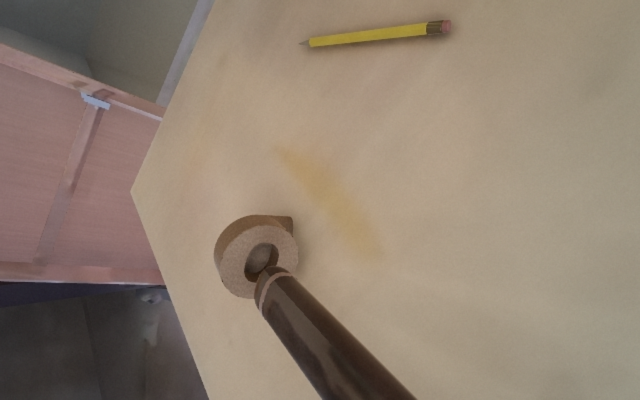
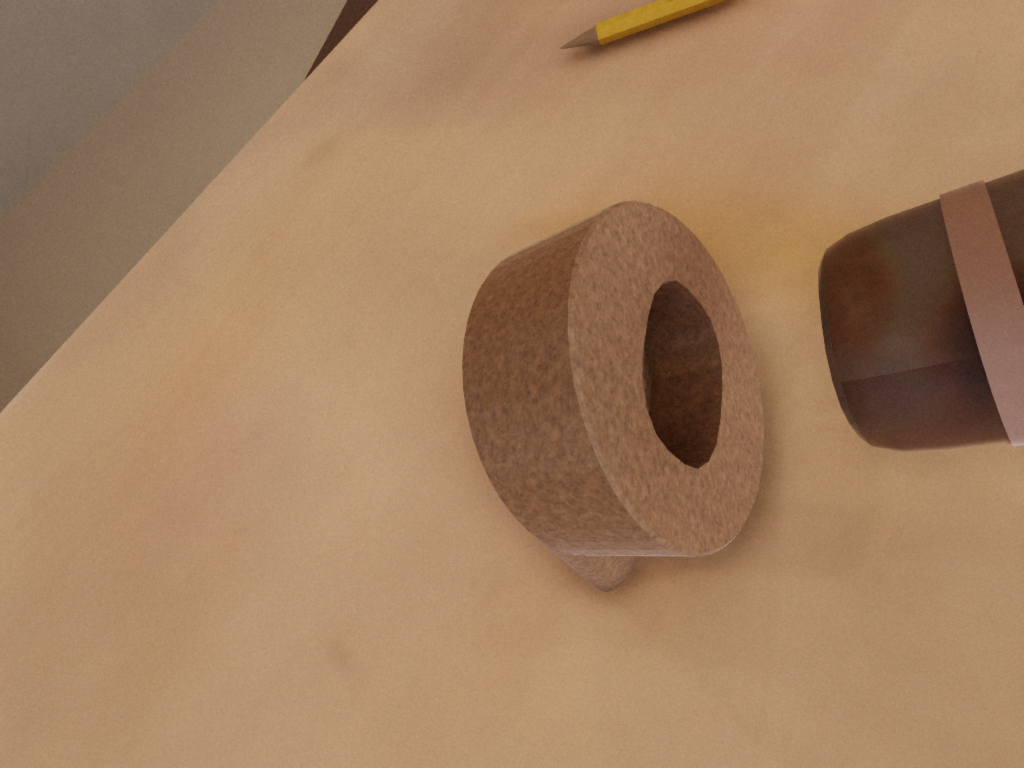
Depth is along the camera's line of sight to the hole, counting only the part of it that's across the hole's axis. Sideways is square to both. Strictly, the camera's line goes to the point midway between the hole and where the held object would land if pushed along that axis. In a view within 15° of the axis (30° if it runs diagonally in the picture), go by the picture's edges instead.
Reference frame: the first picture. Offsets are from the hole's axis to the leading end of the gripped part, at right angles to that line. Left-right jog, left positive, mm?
-4.4 mm
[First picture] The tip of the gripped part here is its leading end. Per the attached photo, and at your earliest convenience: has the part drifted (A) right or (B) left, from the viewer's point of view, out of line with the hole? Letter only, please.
B
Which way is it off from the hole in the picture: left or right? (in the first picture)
Left
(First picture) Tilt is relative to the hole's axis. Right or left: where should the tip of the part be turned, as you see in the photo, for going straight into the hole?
right
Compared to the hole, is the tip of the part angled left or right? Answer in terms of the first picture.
Left.
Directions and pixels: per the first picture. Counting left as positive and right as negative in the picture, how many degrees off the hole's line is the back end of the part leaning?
-3.7°
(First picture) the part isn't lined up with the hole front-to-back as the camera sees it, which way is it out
back, away from the camera
